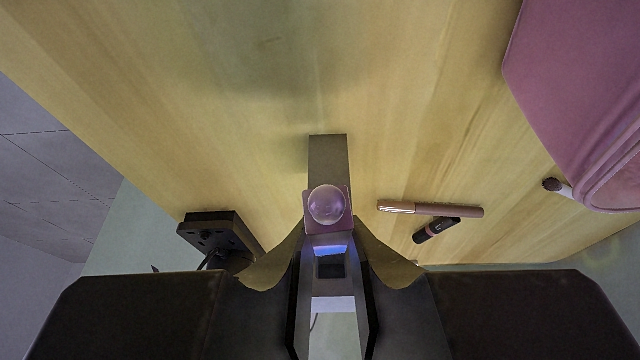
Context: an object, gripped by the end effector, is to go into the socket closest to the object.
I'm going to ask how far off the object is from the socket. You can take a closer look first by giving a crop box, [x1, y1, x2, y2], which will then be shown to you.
[250, 140, 420, 310]
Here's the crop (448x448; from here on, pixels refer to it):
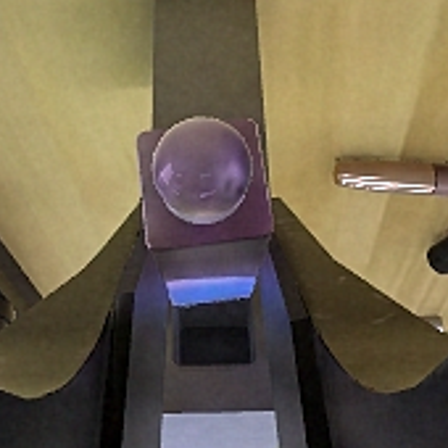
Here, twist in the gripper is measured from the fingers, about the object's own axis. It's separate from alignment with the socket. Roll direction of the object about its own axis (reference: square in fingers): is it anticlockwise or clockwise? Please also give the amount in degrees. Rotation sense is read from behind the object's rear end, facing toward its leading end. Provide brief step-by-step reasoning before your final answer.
Across its leading end, its midline runs from (167, 266) to (246, 256)
Square in the fingers, that would run from (167, 262) to (246, 260)
So it's rolled about 6° anticlockwise
Final answer: anticlockwise, 6°
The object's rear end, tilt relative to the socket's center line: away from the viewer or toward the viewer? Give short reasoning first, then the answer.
If it were straight, the object would be seen about 22° from end-on
It's seen about 10° from end-on
Its rear end leans 22 - 10 = 12° toward the viewer, so its leading end points away from the viewer
Final answer: toward
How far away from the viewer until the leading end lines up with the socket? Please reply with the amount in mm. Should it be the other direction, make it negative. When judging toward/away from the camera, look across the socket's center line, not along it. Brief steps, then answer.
Leading end at (207, 261), socket at (213, 323)
Gap along the axis ≈ 12.3 mm
Pushed straight in, it lands at (208, 280)
Its miss has a component of 43.6 px away from the viewer
Scale that way ≈ 4.03 px/mm
Offset = 43.6 / 4.03 = 10.8 mm
Final answer: -10.8
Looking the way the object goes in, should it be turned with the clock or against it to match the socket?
With it
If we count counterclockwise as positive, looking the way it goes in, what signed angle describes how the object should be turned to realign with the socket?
-6°
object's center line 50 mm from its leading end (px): (204, 210)
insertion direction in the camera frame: [0.05, 0.55, 0.83]
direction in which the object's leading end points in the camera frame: [0.04, 0.36, 0.93]
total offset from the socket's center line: 10.8 mm
